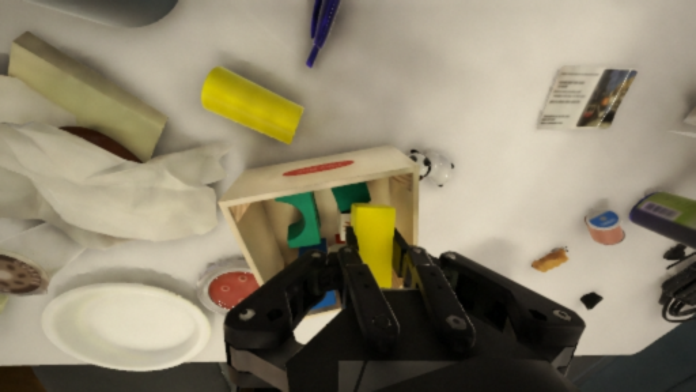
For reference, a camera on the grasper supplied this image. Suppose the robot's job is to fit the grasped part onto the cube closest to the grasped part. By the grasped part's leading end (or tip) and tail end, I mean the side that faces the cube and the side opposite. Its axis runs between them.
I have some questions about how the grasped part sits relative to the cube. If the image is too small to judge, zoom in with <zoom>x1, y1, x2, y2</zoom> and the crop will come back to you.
<zoom>280, 150, 420, 290</zoom>
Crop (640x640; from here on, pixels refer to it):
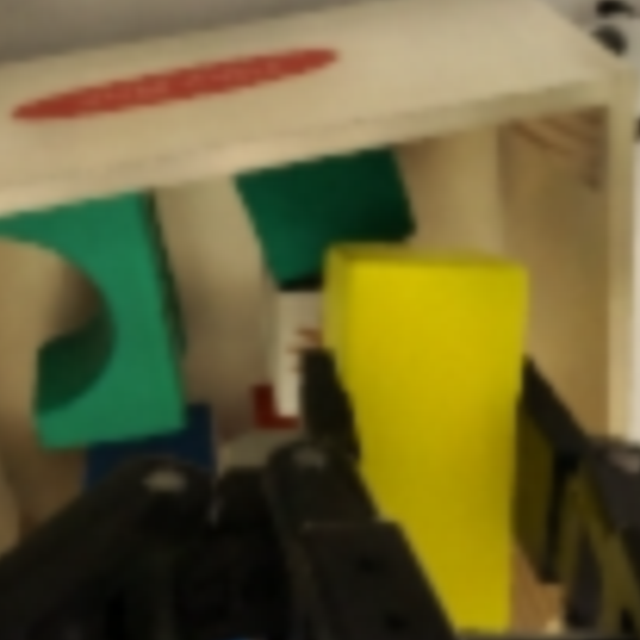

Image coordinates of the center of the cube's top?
x=353, y=352

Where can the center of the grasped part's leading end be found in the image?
x=397, y=402

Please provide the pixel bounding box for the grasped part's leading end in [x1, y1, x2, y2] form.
[314, 242, 481, 558]

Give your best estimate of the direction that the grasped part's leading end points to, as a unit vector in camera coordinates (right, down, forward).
[-0.06, -0.06, 1.00]

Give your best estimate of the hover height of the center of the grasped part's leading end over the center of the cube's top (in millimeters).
14.3 mm

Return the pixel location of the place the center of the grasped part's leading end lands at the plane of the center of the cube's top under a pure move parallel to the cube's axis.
x=381, y=358

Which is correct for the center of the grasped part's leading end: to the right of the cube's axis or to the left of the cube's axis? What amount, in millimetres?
right, 5.0 mm

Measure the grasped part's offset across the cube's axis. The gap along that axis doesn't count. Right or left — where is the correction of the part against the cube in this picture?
Left

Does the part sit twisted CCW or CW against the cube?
It sits twisted 3° CW.

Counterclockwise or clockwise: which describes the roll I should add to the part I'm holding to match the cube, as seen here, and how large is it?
Counterclockwise, 3°.

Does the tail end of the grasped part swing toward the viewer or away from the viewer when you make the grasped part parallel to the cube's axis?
away

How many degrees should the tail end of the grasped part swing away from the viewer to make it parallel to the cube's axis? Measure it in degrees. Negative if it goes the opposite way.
24
